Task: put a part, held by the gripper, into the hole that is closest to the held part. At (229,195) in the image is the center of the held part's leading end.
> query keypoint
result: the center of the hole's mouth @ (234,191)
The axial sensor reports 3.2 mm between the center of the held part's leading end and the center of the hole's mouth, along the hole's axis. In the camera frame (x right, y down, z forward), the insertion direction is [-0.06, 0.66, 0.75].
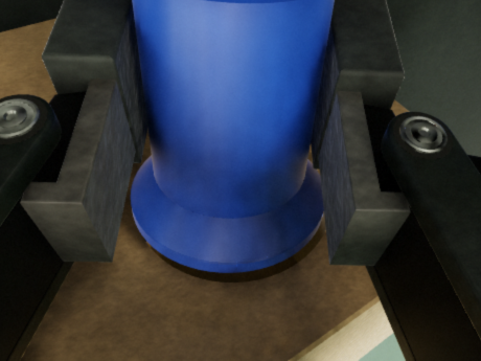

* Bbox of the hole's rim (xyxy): [134, 123, 332, 282]
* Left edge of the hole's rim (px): (134,192)
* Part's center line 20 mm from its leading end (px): (232,93)
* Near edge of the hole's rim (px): (235,282)
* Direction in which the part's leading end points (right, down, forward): [-0.07, 0.77, 0.63]
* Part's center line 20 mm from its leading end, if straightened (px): (228,106)
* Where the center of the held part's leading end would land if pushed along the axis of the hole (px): (230,206)
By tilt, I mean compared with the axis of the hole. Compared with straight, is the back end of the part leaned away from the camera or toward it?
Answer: Away from the camera
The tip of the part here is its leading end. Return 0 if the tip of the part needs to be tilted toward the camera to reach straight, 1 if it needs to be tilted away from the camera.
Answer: 1
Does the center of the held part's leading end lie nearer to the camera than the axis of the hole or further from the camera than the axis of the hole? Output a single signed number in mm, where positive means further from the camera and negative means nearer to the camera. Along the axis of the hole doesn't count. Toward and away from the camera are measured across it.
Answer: -3.4
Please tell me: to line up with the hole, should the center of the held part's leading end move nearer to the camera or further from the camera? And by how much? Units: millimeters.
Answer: 3.4 mm further
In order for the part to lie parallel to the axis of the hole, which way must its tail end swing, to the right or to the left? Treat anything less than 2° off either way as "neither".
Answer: neither
